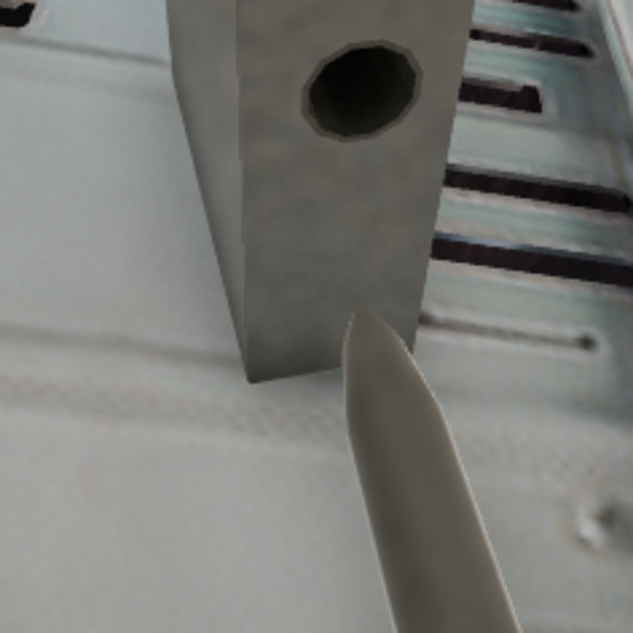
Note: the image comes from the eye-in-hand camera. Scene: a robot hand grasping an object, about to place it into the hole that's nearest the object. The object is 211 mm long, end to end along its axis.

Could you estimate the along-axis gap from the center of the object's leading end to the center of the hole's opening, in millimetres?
14.4

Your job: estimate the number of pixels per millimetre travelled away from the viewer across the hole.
11.2

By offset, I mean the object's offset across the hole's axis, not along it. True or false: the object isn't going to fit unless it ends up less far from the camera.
True

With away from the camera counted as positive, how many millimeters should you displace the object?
-3.6 mm

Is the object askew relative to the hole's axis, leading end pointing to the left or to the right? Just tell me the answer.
Right

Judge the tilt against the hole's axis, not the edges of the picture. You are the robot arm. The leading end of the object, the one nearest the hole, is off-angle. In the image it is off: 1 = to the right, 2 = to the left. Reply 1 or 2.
1

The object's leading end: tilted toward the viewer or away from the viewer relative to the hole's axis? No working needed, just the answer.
Away

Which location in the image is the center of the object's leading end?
[361, 314]

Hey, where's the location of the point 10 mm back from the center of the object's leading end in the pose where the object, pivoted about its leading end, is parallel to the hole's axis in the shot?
[413, 456]

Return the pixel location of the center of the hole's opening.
[362, 93]

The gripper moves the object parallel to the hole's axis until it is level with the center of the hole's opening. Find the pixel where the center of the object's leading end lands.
[305, 158]
